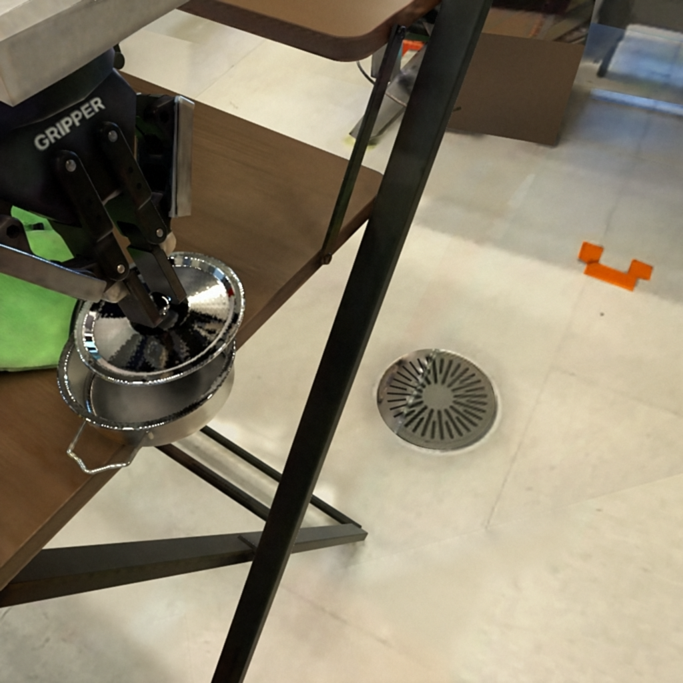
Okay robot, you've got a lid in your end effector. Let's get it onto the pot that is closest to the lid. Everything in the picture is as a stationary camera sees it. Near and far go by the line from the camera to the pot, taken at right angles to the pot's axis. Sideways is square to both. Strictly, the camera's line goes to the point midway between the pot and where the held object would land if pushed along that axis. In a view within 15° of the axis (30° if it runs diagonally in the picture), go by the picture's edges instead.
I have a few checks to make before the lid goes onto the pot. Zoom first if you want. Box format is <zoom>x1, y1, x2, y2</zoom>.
<zoom>0, 90, 410, 500</zoom>
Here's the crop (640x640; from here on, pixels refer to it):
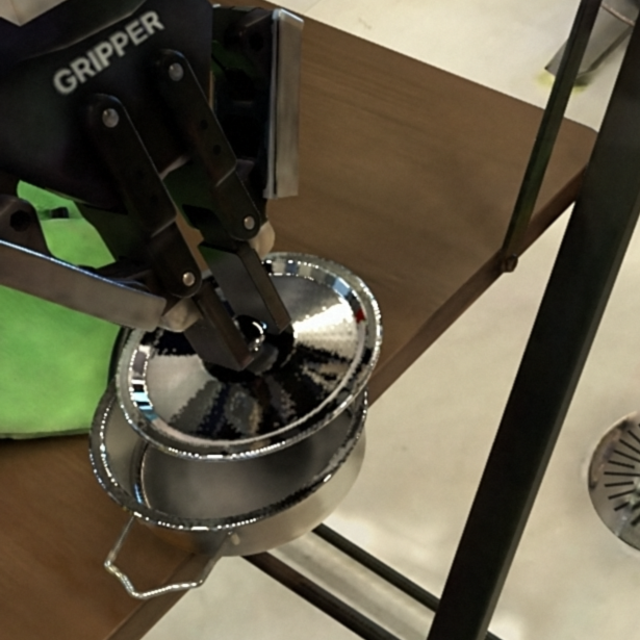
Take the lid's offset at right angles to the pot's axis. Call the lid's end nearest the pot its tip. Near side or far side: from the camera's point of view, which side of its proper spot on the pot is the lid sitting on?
Far side
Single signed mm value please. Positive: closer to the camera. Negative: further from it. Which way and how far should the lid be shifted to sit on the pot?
17.7
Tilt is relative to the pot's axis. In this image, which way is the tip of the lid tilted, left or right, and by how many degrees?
Right, 4.3 degrees
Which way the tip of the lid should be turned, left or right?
It should be turned to the left.
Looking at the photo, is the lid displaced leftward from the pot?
No
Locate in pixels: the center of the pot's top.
x=230, y=409
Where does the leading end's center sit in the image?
x=251, y=352
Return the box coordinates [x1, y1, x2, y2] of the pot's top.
[88, 309, 366, 529]
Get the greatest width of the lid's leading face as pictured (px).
234 px
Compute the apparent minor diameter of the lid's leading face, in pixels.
163 px
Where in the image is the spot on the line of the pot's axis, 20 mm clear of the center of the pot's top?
x=214, y=374
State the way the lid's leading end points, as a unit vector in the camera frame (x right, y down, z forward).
[0.10, 0.60, 0.79]
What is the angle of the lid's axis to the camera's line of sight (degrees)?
44.9°
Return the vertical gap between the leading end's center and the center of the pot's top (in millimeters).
5.2 mm
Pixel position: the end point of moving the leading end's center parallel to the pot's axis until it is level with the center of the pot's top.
x=255, y=361
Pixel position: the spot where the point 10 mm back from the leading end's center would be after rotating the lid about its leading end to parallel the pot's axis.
x=245, y=334
